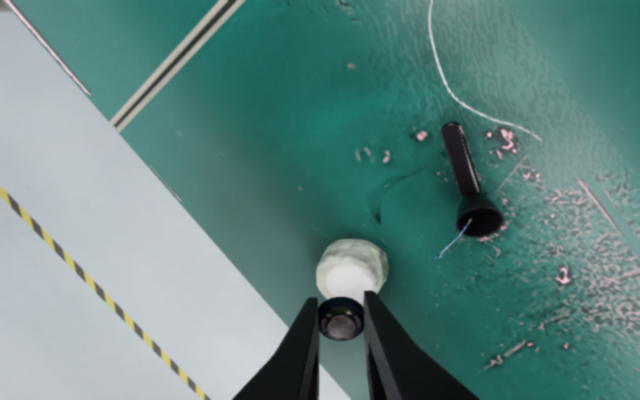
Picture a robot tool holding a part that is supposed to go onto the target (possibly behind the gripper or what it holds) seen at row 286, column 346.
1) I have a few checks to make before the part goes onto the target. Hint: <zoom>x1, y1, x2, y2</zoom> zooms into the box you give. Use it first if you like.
<zoom>310, 210, 440, 340</zoom>
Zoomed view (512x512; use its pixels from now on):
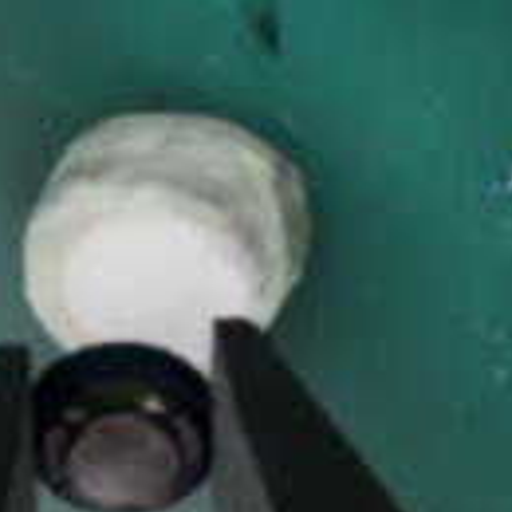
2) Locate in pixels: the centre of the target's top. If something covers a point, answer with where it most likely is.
(144, 302)
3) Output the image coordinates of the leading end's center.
(121, 417)
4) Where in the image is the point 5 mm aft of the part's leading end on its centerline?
(123, 464)
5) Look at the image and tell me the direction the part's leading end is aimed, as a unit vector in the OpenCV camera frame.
[0.02, -0.44, 0.90]
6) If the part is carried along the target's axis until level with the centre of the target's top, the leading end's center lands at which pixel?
(158, 288)
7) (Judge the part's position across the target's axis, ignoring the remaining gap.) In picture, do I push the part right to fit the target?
No
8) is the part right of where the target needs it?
yes
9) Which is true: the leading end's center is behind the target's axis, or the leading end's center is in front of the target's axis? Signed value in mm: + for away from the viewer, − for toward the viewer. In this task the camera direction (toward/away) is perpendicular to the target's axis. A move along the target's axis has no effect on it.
-2
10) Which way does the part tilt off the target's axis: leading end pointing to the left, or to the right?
left
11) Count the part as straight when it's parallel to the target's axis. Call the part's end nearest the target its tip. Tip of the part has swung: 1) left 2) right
1
